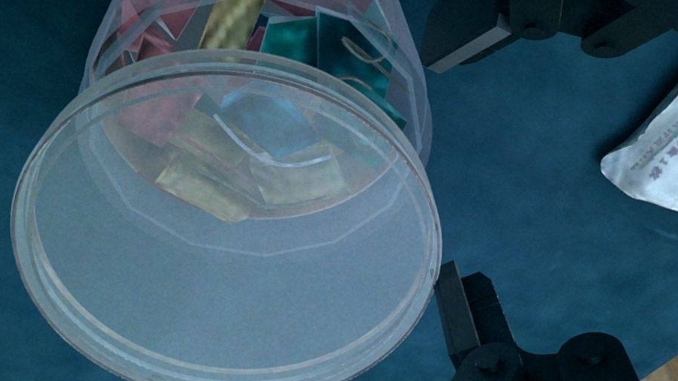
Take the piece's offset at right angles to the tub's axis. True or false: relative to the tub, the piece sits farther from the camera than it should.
True
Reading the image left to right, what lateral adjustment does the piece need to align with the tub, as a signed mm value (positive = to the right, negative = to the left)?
+4.9 mm
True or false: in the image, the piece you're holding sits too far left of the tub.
True
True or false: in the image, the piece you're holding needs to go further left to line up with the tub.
False
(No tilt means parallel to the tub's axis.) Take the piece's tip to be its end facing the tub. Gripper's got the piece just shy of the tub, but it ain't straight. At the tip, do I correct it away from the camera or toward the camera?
Toward
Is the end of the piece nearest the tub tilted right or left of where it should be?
right
